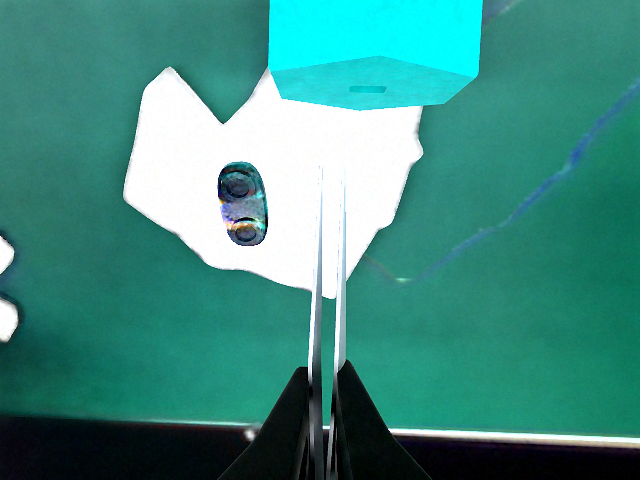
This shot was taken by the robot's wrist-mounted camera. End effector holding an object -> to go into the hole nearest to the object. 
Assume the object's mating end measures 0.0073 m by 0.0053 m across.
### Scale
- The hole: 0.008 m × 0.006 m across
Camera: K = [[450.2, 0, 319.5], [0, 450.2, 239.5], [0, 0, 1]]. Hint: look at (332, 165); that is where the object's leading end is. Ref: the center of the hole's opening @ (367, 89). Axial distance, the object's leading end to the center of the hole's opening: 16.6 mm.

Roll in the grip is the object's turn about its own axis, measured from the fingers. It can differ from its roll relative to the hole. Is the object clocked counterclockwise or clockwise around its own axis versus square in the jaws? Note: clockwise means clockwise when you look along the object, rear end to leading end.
counterclockwise
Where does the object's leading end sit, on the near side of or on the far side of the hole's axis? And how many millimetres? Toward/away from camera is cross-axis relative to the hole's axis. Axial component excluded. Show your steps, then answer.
Leading end at (332, 165), hole at (367, 89)
Gap along the axis ≈ 16.6 mm
Pushed straight in, it lands at (334, 89)
Its miss has a component of 0.3 px to the far side
Scale that way ≈ 1.16 px/mm
Offset = 0.3 / 1.16 = 0.3 mm
=> 0.3 mm to the far side
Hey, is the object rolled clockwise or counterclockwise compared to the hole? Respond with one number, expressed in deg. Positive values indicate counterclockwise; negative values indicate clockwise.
15
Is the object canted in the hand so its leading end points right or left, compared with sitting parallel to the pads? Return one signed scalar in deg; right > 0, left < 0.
1
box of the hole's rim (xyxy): [348, 85, 387, 93]
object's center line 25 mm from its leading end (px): (329, 276)
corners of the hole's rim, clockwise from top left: (349, 85), (387, 86), (383, 93), (348, 92)
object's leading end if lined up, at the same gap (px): (364, 166)
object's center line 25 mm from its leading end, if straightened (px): (328, 276)
